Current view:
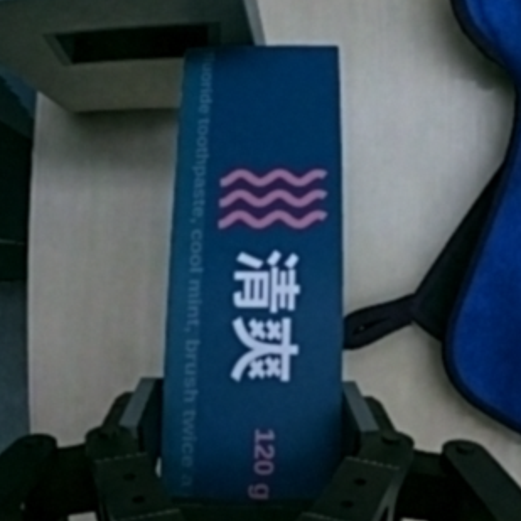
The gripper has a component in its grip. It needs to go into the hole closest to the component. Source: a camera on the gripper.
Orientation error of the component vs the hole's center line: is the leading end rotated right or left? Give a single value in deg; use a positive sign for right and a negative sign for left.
1

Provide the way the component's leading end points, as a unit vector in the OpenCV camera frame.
[0.04, -0.99, 0.10]

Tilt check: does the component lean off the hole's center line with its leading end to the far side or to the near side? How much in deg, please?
far side, 13°

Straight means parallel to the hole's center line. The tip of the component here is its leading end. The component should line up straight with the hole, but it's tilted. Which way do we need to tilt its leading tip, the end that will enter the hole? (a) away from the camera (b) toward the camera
b

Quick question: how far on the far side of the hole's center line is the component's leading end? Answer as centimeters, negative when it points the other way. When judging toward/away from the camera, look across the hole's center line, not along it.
0.38

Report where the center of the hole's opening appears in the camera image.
(133, 44)

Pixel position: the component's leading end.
(258, 66)

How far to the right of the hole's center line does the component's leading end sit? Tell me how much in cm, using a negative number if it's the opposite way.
4.45

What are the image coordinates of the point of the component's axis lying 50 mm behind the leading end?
(253, 191)

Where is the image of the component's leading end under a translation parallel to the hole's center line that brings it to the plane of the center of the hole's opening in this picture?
(258, 55)

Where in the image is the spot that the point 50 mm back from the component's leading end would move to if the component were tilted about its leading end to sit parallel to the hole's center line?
(251, 200)
